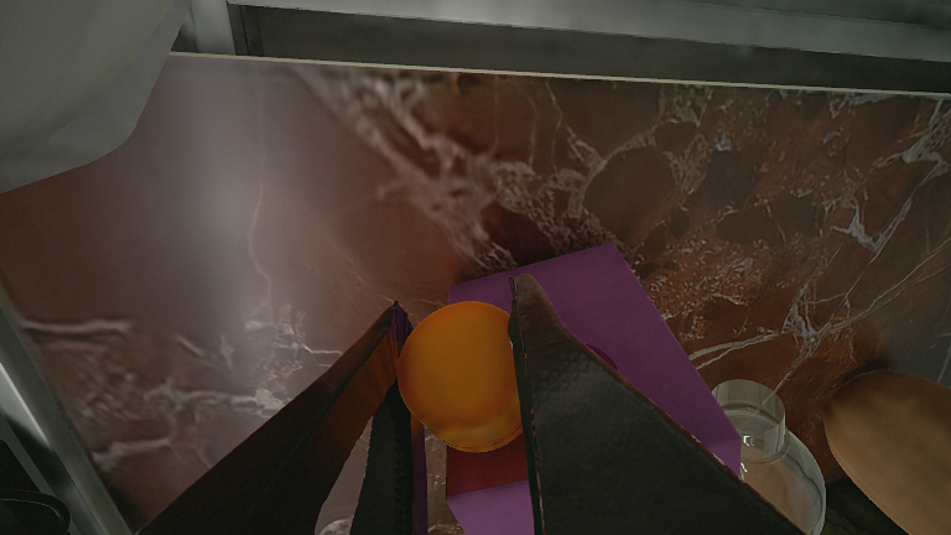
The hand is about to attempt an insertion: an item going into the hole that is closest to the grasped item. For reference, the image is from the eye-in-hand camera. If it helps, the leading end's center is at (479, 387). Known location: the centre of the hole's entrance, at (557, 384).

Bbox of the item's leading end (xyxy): [421, 331, 541, 452]
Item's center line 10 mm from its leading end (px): (468, 370)
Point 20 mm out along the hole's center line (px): (541, 327)
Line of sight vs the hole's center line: 42°
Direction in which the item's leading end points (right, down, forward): [0.26, 0.58, 0.77]
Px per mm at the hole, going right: 3.9
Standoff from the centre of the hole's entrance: 9 mm
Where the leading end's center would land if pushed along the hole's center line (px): (489, 411)
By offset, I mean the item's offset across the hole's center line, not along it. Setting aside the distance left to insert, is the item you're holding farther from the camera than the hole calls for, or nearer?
Nearer
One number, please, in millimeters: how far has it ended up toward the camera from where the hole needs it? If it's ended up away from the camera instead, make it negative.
+1 mm
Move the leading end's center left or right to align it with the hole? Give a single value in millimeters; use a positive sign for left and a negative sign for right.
-19
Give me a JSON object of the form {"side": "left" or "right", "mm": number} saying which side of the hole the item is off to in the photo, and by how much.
{"side": "left", "mm": 19}
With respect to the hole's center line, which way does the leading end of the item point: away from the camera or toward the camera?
Away
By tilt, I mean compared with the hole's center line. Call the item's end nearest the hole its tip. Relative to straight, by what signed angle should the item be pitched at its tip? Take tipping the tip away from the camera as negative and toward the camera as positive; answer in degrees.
+19°
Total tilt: 20°
